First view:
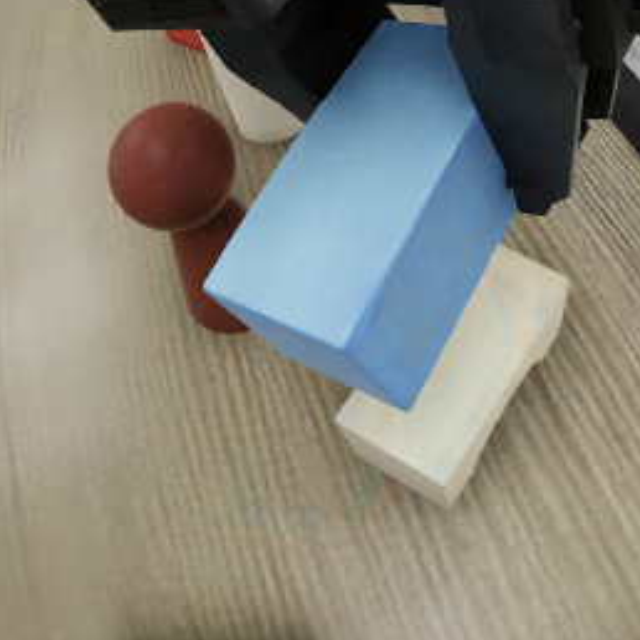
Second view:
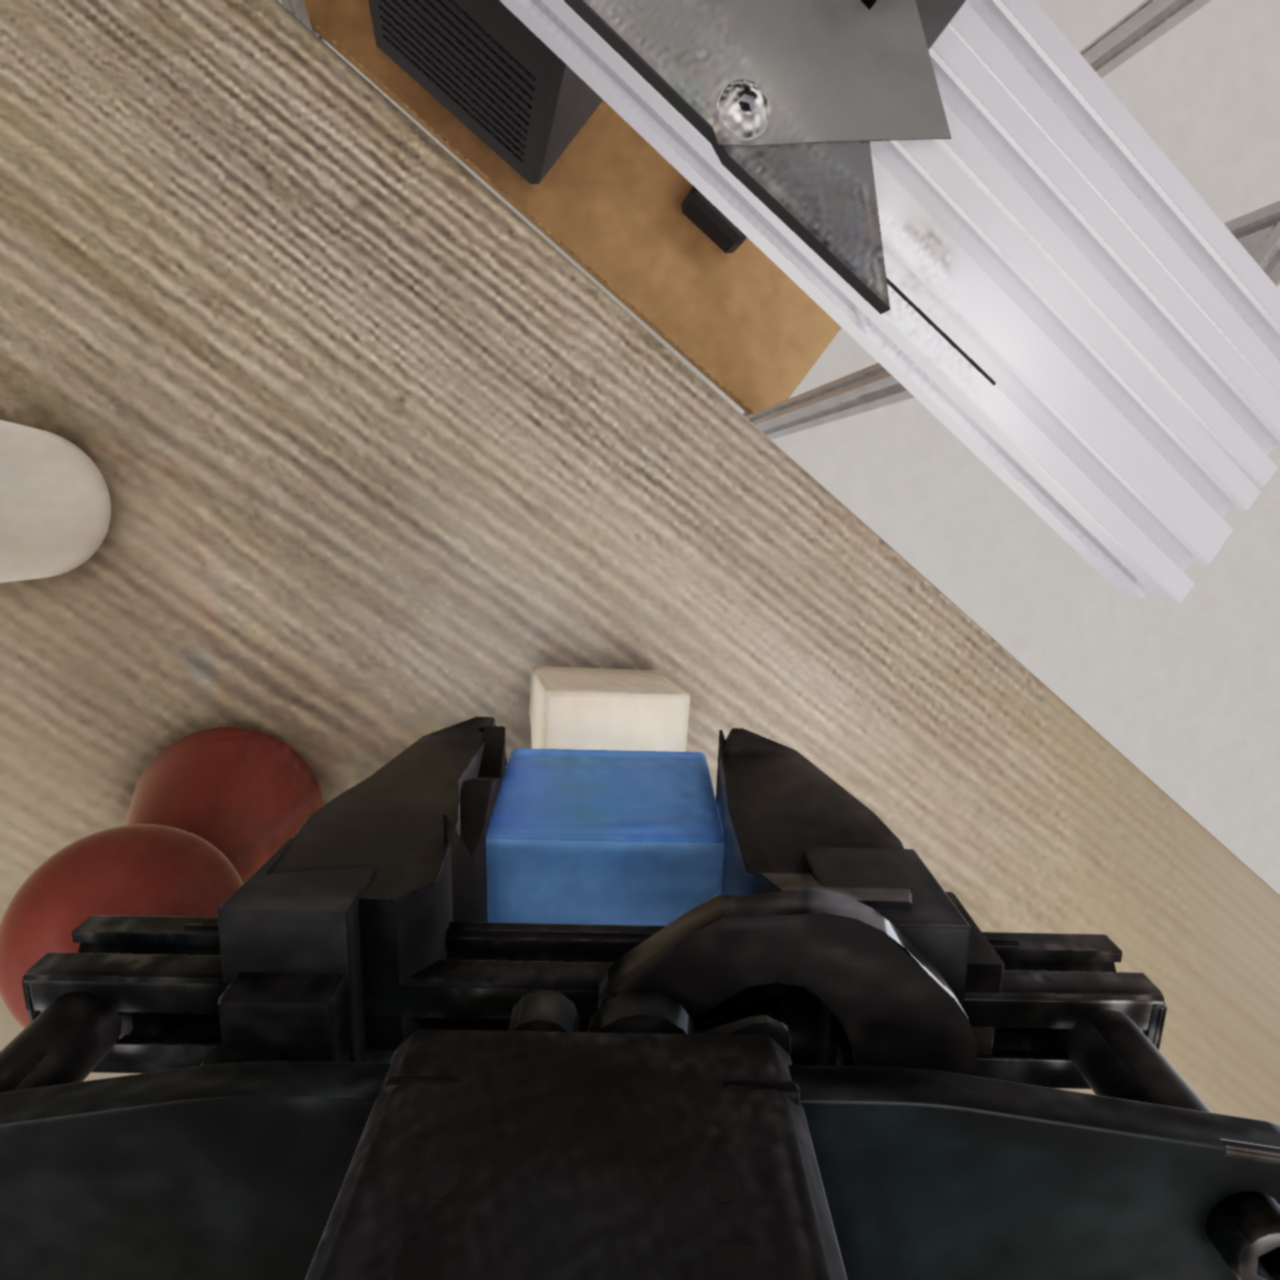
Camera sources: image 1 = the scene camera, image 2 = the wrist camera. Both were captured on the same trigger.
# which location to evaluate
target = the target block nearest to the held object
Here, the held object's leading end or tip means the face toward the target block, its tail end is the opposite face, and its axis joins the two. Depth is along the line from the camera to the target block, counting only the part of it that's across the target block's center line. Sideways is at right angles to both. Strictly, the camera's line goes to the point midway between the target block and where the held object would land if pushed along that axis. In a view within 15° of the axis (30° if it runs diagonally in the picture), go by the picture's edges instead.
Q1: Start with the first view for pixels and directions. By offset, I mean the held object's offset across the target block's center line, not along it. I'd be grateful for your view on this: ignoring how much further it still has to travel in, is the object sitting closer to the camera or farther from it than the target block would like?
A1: farther

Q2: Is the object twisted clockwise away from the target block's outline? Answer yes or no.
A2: No

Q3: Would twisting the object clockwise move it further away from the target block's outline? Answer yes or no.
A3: No

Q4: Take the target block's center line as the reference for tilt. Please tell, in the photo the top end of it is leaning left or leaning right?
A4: left

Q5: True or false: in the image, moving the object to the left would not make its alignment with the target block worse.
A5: False
